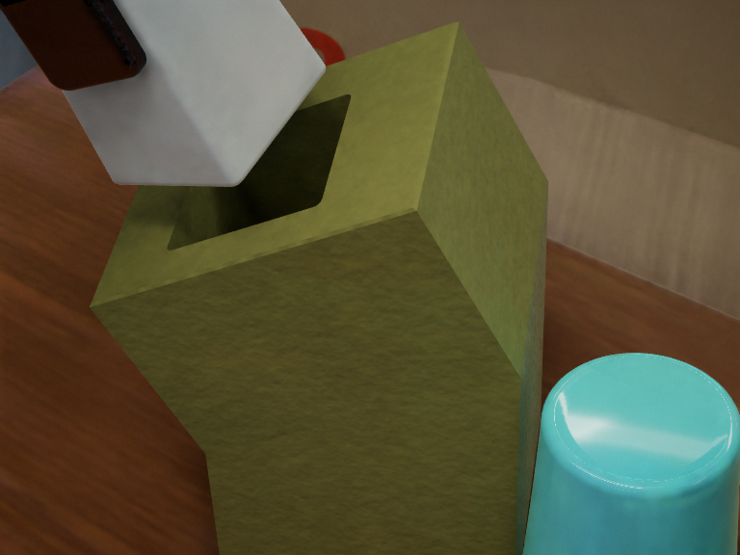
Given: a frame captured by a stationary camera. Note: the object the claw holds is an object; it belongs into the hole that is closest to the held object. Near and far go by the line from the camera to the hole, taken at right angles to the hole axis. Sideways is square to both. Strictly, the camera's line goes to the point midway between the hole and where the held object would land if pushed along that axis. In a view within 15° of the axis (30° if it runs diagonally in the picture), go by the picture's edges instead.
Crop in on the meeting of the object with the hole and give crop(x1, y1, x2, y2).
crop(30, 0, 400, 370)
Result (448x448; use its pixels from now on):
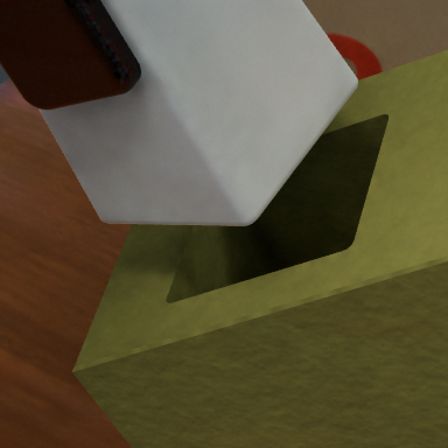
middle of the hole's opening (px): (278, 207)
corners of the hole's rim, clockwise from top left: (213, 170), (390, 111), (351, 248), (163, 305)
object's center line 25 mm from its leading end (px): (156, 36)
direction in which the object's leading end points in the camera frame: [0.43, 0.71, 0.56]
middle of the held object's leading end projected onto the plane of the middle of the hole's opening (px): (270, 212)

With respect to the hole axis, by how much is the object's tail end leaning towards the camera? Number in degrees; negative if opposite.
1.3

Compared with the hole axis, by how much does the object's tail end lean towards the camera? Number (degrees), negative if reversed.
1.3

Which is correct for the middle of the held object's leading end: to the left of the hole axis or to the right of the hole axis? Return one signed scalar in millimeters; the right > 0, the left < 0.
-1.6

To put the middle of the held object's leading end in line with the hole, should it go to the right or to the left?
right

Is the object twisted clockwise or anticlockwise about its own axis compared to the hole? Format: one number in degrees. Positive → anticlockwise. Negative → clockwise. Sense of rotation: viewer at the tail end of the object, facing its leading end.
-21.7

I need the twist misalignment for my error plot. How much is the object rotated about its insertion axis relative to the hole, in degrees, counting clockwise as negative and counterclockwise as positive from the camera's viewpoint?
-21.7°

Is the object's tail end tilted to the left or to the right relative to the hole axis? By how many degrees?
right, 1.7 degrees
